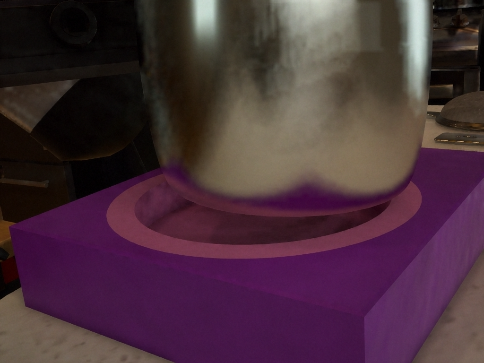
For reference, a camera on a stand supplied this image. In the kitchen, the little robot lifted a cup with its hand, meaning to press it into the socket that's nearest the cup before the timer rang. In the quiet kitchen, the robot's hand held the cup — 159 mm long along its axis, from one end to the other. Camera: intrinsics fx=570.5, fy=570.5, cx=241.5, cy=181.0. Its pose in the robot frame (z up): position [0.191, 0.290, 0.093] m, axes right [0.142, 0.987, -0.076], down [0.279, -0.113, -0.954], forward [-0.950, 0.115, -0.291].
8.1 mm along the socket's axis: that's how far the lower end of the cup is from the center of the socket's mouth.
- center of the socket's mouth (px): (261, 194)
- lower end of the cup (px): (286, 177)
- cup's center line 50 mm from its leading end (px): (285, 19)
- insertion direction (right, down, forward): [0.08, 0.95, 0.29]
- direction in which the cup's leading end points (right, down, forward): [0.03, 0.95, 0.30]
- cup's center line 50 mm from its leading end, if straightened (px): (277, 19)
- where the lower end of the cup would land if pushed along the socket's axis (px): (287, 201)

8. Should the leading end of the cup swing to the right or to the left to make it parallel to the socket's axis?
right

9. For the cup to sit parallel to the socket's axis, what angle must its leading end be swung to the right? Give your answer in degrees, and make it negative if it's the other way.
3

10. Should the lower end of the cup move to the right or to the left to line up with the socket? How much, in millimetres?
left, 9 mm

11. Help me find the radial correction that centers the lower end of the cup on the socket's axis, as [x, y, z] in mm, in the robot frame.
[-10.1, -7.2, 0.0]

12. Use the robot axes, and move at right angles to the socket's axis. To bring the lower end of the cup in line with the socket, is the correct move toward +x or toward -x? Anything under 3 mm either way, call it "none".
-x

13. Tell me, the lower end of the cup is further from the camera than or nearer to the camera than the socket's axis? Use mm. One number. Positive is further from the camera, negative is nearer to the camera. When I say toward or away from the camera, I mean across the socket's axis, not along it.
-9

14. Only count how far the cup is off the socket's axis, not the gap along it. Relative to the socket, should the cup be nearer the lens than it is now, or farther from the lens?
Farther

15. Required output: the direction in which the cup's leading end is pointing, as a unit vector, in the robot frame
[-0.01, -0.05, -1.00]
